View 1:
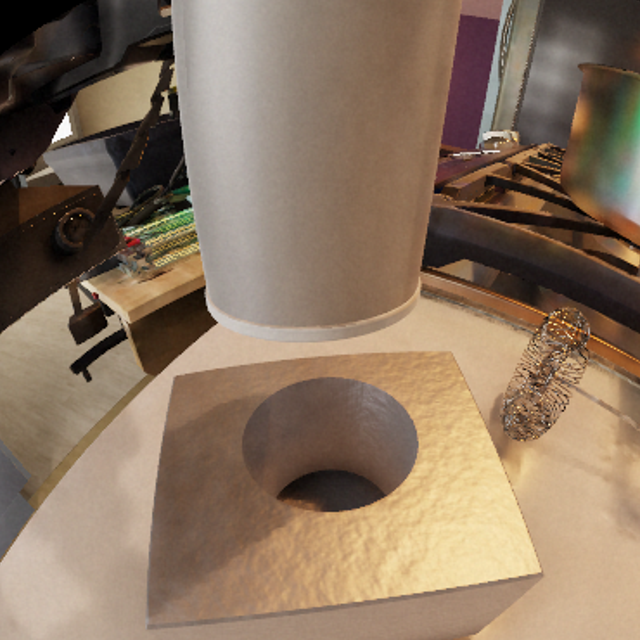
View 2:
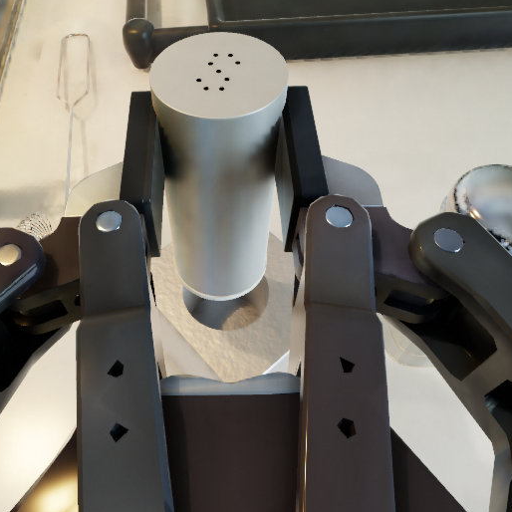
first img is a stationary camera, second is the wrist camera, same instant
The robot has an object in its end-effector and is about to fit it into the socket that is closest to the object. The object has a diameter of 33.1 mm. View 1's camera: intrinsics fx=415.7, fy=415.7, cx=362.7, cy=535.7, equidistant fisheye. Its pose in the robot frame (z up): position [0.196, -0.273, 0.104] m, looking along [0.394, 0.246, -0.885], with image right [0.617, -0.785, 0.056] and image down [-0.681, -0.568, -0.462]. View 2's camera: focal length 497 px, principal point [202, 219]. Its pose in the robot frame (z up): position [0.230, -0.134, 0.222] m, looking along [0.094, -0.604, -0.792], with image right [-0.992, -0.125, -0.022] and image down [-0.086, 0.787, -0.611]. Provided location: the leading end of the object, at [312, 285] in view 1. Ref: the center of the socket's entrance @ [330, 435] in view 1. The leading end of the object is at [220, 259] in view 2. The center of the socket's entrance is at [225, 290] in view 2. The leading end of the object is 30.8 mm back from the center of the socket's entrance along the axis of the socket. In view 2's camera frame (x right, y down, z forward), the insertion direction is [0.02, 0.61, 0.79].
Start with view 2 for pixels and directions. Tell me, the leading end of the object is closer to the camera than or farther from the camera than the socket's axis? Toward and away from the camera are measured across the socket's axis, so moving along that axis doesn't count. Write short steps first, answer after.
View 2: lower end at [220, 259], socket at [225, 290]
View 1: lower end at [312, 285], socket at [330, 435]
Let g be the gap along the axis, d the offset away from view 2's camera, and s the offset to the right in view 2
s ≈ -2.4 mm
In view 2 it looks 10.8 mm out along the axis: 0.49 g + 0.87 d + 0.01 s = 10.8
In view 1 it looks 24.1 mm out along the axis: 0.66 g - 0.45 d - 0.6 s = 24.1
Solving: g = 30.9 mm, d = -5.0 mm
So: closer

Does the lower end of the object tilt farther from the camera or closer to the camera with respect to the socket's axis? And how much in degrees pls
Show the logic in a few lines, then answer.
If it were straight, the object would be seen about 33° from end-on
It's seen about 33° from end-on
Its rear end leans 33 - 33 = 0°
So: 0 deg

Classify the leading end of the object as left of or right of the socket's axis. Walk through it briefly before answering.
Lower end at [220, 259], socket at [225, 290]
Gap along the axis ≈ 30.8 mm
Pushed straight in, it lands at [219, 301]
Its miss has a component of 5.9 px left
Scale that way ≈ 2.45 px/mm
Offset = 5.9 / 2.45 = 2.4 mm
So: left

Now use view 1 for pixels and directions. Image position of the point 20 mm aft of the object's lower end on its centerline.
[311, 163]

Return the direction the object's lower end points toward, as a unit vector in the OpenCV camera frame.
[-0.05, 0.47, 0.88]

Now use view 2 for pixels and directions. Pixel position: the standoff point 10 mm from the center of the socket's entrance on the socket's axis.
[226, 277]

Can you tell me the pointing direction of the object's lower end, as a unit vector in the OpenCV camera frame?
[0.03, 0.60, 0.80]

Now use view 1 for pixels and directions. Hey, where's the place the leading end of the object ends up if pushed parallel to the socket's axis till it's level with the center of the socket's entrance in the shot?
[317, 417]
